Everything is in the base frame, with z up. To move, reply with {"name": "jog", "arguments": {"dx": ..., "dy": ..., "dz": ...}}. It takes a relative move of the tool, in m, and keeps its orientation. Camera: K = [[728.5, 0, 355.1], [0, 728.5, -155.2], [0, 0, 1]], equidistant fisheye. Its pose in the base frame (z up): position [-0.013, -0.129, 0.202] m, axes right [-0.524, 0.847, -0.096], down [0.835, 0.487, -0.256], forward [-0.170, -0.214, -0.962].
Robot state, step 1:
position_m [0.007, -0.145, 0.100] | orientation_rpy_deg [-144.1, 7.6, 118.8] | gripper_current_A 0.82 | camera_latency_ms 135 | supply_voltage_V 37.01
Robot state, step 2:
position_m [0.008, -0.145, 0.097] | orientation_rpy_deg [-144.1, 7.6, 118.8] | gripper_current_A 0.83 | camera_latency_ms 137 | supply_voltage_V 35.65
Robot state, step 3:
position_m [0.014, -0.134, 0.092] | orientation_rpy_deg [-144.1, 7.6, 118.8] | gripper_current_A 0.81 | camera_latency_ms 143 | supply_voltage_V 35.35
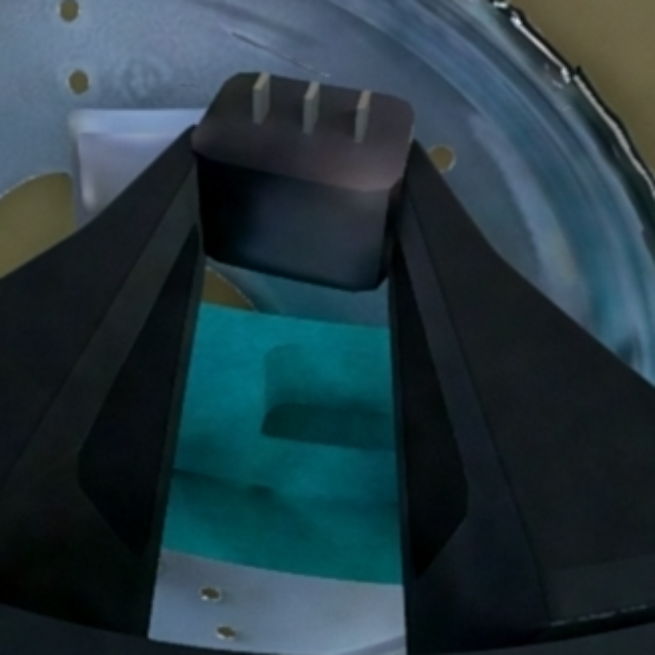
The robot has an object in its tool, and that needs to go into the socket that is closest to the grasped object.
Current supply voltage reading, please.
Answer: 35.35 V
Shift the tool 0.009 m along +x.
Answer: {"name": "jog", "arguments": {"dx": 0.009, "dy": 0.000, "dz": 0.000}}
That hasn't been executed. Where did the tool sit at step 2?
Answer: [0.008, -0.145, 0.097]
